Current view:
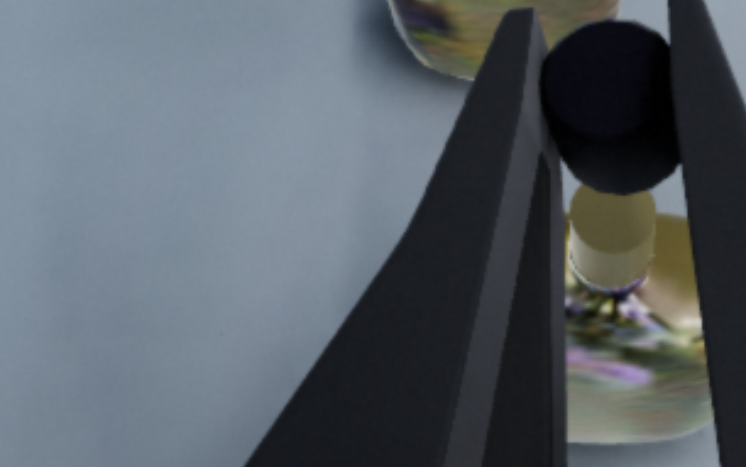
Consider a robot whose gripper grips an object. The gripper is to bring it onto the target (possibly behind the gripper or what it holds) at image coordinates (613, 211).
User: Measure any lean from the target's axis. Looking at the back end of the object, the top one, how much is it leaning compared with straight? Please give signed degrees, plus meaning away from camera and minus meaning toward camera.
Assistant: -3°
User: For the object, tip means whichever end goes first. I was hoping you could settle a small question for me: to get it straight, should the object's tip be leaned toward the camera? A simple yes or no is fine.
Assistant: Yes
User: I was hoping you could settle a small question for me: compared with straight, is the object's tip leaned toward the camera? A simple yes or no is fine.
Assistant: No
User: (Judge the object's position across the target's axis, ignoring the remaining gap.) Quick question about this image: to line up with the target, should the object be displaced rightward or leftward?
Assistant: It should be displaced leftward.
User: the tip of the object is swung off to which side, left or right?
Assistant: right
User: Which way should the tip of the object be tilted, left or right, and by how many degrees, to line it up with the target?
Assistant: Left, 8 degrees
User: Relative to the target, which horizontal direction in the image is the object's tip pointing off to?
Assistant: Right
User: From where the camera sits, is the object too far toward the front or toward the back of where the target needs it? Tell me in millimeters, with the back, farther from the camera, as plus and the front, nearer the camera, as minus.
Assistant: -3.6 mm
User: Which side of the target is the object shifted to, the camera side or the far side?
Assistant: The camera side, 3.6 mm.
